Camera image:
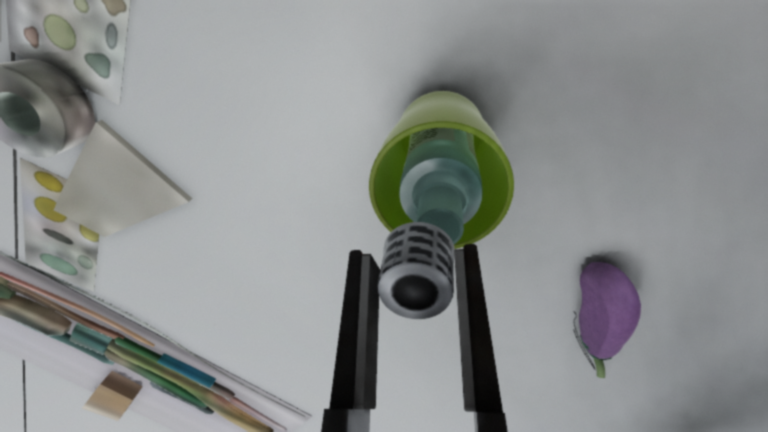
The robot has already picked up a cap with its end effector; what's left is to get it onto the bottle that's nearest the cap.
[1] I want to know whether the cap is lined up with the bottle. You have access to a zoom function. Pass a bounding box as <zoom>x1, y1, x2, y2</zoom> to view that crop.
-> <zoom>340, 180, 480, 320</zoom>
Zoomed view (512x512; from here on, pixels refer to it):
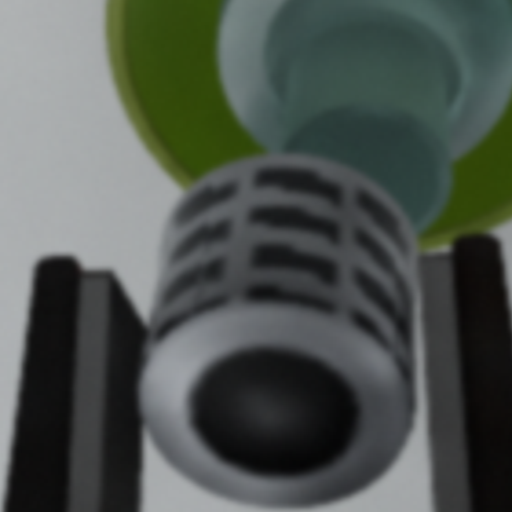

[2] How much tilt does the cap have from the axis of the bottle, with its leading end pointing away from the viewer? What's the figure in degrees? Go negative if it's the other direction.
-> 0

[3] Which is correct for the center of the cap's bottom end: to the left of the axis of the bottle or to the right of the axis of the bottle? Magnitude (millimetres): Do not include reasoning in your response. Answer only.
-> Left, 7.9 mm

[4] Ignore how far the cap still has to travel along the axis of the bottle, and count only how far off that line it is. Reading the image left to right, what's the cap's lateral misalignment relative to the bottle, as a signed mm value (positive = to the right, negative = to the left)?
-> -7.9 mm
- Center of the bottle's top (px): [364, 179]
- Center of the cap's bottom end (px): [288, 264]
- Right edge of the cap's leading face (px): [419, 272]
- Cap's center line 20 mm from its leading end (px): [275, 390]
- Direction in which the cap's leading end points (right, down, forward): [0.14, -0.50, 0.85]
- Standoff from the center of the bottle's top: 17.4 mm
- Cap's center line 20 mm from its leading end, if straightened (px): [277, 391]
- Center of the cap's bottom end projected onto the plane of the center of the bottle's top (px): [295, 175]
